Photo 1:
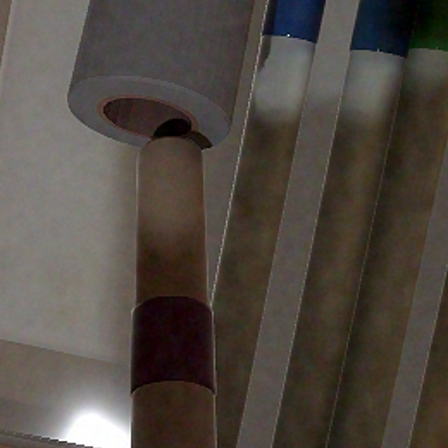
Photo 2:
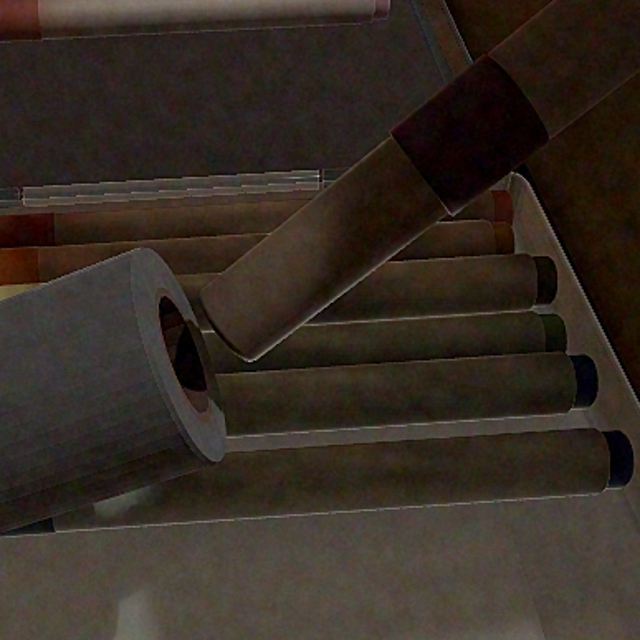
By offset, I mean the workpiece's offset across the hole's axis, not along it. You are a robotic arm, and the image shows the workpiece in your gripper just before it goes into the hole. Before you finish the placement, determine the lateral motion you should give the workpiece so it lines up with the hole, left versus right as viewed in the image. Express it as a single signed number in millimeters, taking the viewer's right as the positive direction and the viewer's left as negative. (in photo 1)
-4.3 mm
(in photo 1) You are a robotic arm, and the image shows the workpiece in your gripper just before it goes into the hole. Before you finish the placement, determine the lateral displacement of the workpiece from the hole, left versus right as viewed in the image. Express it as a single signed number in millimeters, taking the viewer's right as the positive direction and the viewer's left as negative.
+4.3 mm
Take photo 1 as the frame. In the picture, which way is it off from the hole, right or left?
right
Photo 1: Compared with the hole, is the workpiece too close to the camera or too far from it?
Too far
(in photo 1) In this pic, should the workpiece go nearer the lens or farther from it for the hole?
Nearer
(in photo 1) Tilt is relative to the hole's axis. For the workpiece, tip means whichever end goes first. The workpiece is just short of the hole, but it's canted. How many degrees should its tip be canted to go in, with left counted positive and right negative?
-9.6°
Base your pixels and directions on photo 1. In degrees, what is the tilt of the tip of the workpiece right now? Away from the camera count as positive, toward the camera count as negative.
+15.8°
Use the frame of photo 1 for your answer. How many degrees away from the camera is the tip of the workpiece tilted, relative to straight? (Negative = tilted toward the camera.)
15.8°
